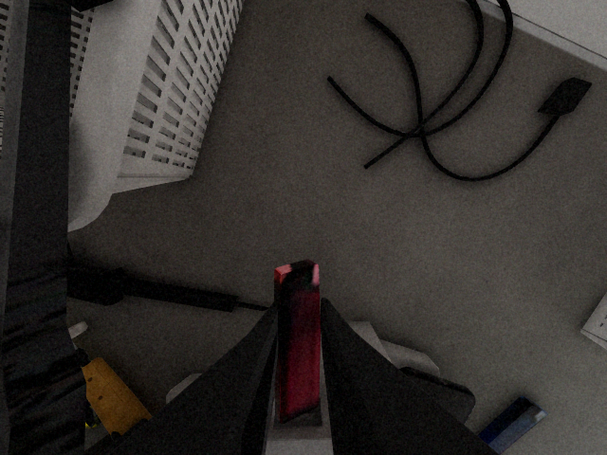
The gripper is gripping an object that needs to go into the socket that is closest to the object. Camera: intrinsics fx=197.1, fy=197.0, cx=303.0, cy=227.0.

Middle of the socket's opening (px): x=297, y=411
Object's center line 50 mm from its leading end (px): x=295, y=324
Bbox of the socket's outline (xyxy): [269, 397, 323, 427]
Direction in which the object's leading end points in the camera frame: [0.01, 0.99, 0.14]
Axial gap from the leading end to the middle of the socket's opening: 4.6 mm
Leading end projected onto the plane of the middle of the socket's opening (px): x=297, y=415
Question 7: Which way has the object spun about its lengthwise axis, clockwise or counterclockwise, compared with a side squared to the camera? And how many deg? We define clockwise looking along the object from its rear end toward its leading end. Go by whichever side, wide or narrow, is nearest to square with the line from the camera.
Counterclockwise, 21.7 deg
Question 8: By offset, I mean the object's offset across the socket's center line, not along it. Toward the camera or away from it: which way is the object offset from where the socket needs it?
Toward
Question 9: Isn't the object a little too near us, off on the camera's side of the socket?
Yes
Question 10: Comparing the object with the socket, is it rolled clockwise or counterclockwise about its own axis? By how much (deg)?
Counterclockwise, 24.6 deg
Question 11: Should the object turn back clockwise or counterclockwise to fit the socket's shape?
clockwise
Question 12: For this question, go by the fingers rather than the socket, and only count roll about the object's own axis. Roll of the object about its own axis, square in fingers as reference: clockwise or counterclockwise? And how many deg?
Counterclockwise, 23.9 deg
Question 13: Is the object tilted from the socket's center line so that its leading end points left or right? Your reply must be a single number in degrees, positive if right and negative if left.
-0.4
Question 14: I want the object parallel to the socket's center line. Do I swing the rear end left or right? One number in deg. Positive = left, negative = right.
0.4
